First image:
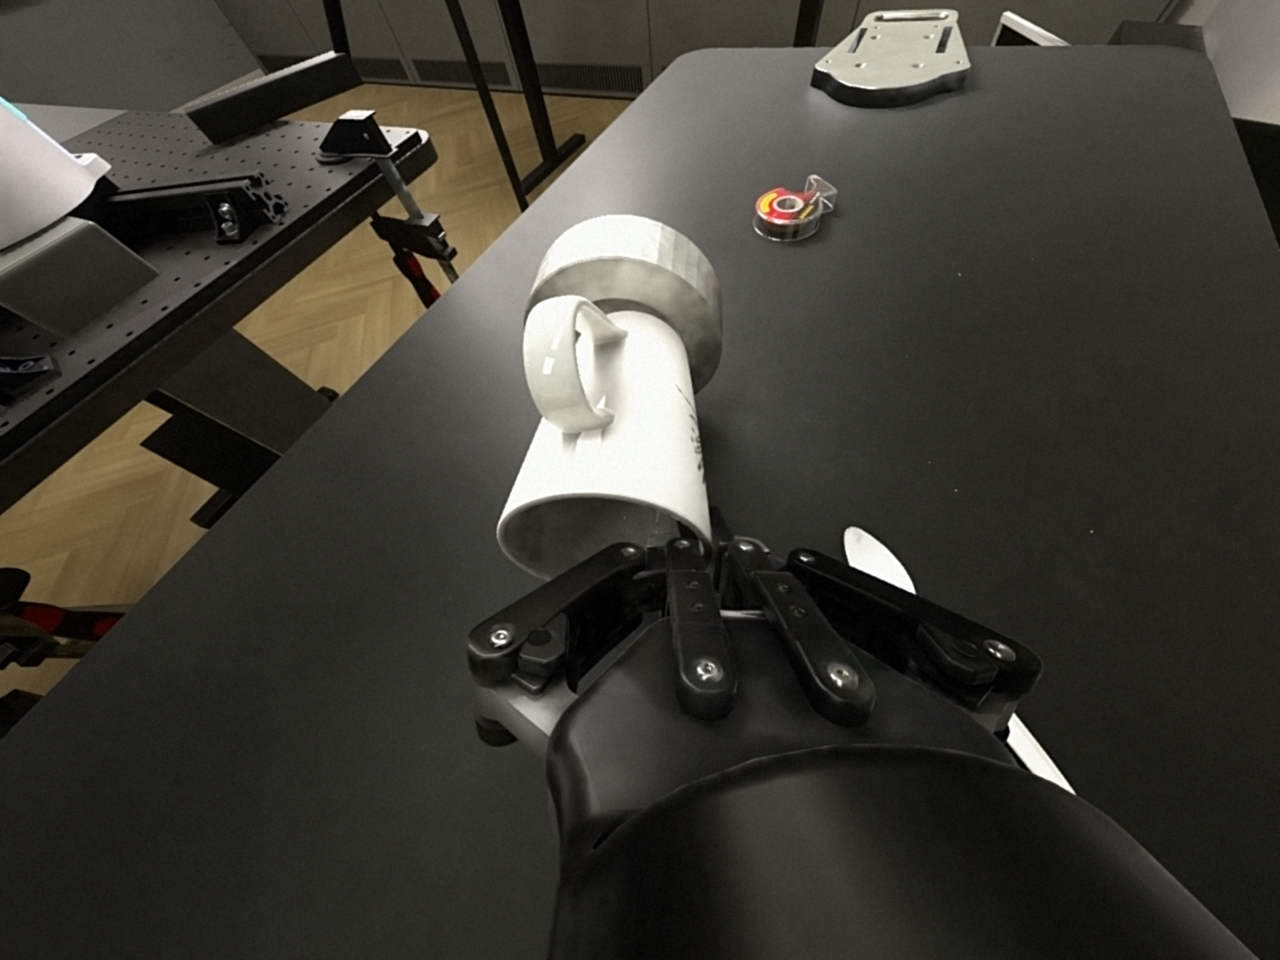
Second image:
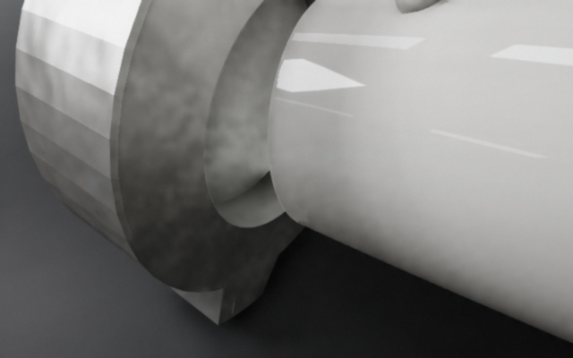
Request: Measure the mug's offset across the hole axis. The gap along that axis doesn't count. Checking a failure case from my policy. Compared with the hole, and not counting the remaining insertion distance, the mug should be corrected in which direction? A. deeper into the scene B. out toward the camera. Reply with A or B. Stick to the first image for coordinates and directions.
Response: A

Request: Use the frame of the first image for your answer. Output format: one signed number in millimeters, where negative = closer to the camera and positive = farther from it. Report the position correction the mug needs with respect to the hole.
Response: 1.5

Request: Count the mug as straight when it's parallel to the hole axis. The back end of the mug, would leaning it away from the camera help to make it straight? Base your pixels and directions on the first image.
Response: Yes

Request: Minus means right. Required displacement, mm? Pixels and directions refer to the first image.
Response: 6.2 mm

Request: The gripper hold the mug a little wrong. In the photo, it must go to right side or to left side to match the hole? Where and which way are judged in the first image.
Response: Left side
